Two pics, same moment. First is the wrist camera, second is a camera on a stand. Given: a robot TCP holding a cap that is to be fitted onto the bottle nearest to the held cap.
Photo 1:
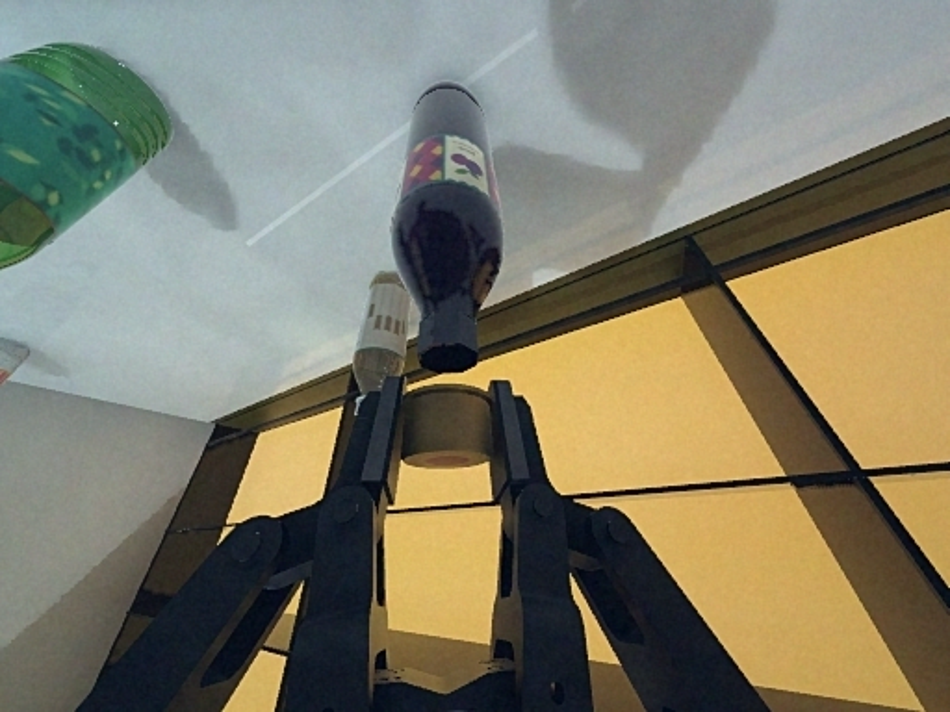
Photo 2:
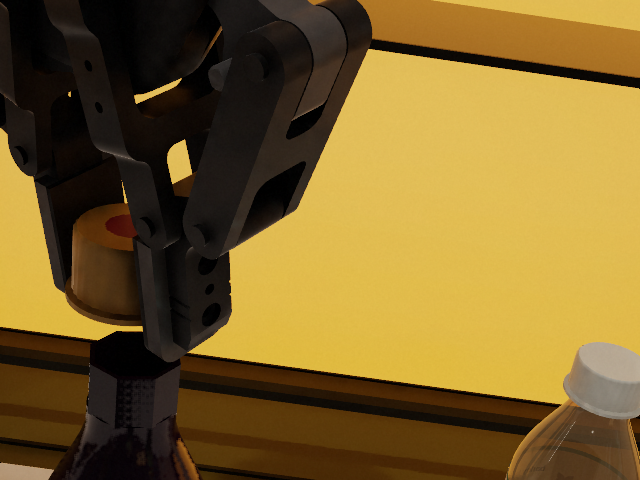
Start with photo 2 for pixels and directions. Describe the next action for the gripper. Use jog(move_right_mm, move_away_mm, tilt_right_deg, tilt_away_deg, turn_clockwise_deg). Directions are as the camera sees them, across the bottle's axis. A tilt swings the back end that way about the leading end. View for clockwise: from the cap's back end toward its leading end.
jog(2.6, 2.4, 0, 0, 0)
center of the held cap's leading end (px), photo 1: (448, 403)
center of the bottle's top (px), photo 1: (448, 360)
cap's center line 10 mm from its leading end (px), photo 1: (447, 430)
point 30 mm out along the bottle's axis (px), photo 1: (447, 432)
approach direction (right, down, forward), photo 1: [-0.04, -0.85, 0.53]
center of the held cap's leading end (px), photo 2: (129, 293)
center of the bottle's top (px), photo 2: (135, 353)
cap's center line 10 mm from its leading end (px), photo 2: (131, 260)
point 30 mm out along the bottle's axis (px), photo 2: (141, 258)
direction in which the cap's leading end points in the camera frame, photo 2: [-0.13, 0.89, 0.43]
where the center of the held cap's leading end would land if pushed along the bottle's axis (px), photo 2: (125, 358)
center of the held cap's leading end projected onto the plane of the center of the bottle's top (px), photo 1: (448, 355)
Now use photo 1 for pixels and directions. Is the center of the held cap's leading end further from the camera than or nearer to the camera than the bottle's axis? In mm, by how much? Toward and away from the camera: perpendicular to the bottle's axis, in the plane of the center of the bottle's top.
3.5 mm nearer
